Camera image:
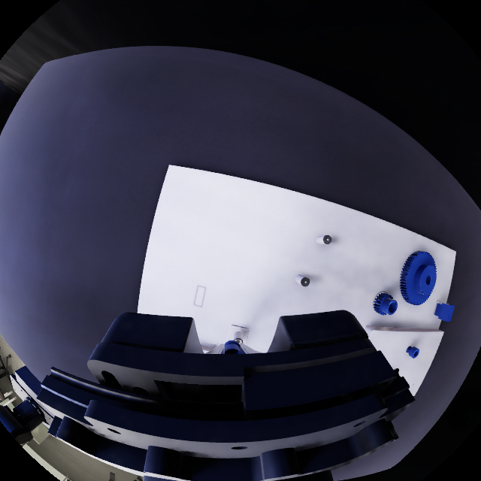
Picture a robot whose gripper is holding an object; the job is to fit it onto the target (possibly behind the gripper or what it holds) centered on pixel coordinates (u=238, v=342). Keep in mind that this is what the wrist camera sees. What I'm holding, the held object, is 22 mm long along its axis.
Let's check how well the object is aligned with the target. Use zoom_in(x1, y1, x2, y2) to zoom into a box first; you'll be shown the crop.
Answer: zoom_in(180, 300, 280, 400)
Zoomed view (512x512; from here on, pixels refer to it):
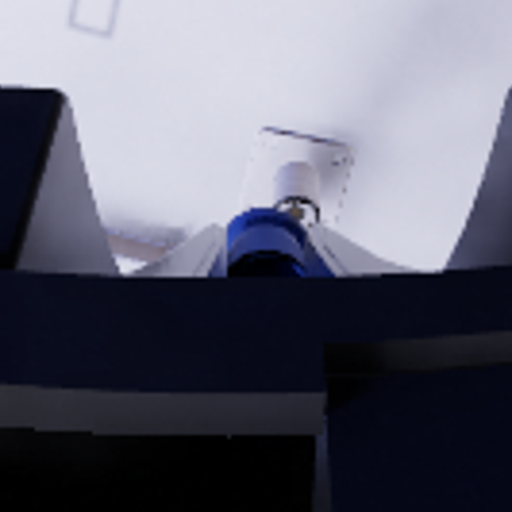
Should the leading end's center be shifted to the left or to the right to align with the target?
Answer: right
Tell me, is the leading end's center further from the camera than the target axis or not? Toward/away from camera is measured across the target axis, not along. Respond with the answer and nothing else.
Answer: no
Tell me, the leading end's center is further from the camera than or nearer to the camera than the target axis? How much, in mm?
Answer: nearer, 1.2 mm
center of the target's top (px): [295, 219]
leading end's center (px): [264, 244]
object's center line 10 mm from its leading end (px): [266, 273]
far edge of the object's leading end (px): [262, 281]
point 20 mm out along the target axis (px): [293, 277]
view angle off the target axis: 27 deg
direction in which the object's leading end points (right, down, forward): [-0.05, 0.04, 1.00]
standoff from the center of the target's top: 11.8 mm
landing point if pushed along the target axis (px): [267, 211]
